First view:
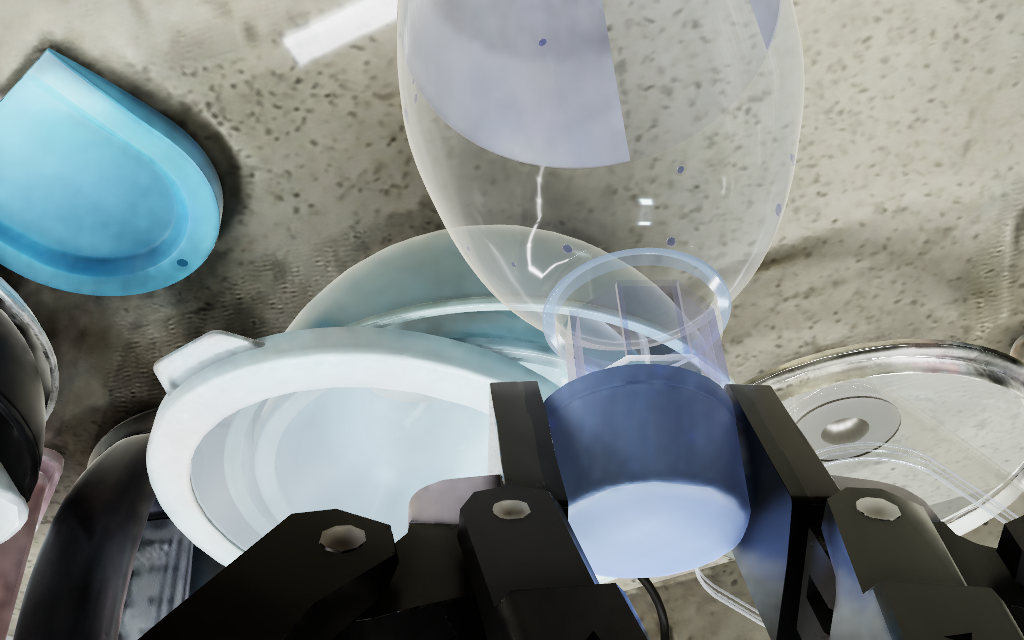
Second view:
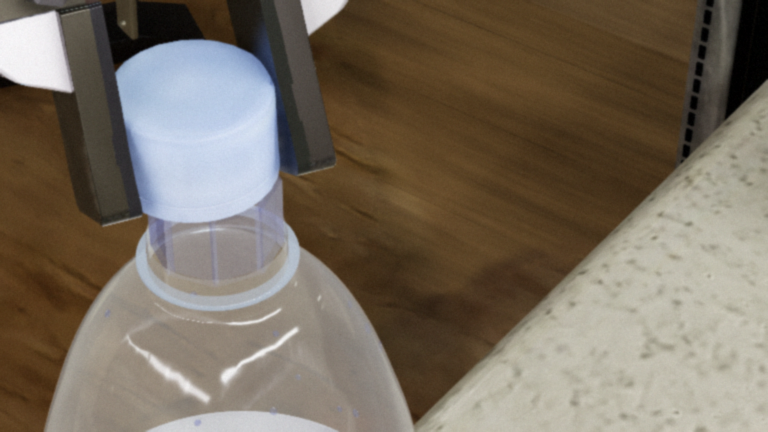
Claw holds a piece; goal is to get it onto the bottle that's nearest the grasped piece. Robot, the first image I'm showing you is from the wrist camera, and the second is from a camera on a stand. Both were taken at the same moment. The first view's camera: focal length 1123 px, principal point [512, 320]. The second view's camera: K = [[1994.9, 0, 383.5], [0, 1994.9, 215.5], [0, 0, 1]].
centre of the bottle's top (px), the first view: [650, 402]
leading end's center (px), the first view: [633, 423]
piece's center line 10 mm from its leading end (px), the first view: [639, 480]
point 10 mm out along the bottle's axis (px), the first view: [658, 457]
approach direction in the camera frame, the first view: [-0.05, -0.75, 0.65]
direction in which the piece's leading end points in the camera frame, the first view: [-0.03, -0.77, 0.63]
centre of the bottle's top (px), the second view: [213, 181]
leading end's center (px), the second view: [196, 168]
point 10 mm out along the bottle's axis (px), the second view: [211, 137]
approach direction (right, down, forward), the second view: [-0.01, 0.77, 0.64]
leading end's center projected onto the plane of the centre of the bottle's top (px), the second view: [197, 185]
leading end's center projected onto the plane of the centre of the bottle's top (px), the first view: [630, 402]
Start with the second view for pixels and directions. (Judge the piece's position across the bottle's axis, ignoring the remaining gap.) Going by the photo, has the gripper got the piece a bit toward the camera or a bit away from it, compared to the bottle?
A bit toward the camera, 0.9 mm.
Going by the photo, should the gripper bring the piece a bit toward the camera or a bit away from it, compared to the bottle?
A bit away from the camera, 0.9 mm.
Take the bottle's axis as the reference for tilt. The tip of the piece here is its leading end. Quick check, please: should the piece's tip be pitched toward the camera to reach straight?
Yes
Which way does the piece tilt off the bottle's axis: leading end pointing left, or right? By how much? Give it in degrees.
0°
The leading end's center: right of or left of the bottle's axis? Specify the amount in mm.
3.0 mm left
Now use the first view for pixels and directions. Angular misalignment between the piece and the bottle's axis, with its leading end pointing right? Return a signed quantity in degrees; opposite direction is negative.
1
